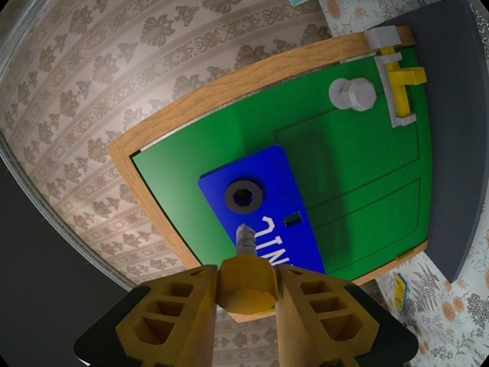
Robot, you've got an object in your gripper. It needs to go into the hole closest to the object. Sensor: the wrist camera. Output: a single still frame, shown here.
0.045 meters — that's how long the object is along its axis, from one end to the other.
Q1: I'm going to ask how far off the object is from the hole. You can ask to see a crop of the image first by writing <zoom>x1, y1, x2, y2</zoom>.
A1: <zoom>180, 170, 310, 300</zoom>
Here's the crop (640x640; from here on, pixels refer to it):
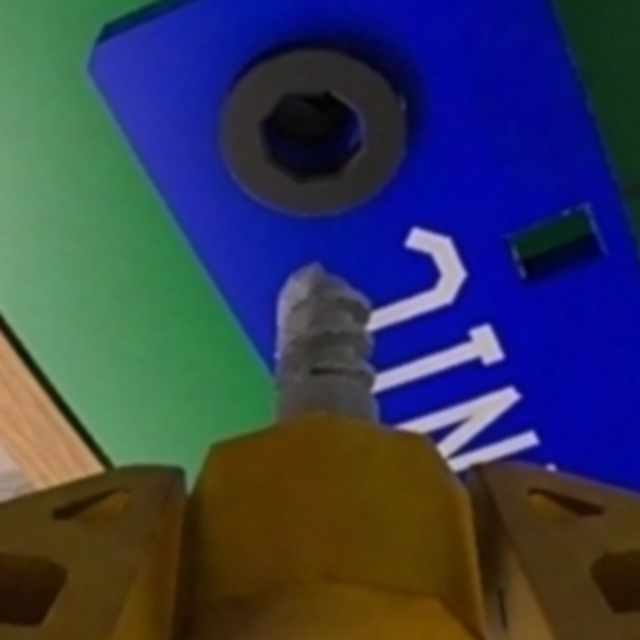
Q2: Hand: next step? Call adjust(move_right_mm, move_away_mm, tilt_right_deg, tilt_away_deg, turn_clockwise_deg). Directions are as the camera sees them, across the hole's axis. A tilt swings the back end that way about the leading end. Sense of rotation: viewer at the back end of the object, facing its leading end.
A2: adjust(-1.4, -8.2, 0, -6, 0)
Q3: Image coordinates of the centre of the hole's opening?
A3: [312, 136]
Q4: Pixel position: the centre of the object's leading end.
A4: [324, 292]
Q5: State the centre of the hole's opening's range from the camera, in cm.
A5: 12.8 cm
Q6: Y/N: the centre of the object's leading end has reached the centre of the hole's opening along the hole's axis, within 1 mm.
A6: No
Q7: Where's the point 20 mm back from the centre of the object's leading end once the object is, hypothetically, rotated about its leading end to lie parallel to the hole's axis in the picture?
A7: [324, 414]
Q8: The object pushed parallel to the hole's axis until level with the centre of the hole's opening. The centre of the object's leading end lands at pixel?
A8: [323, 192]
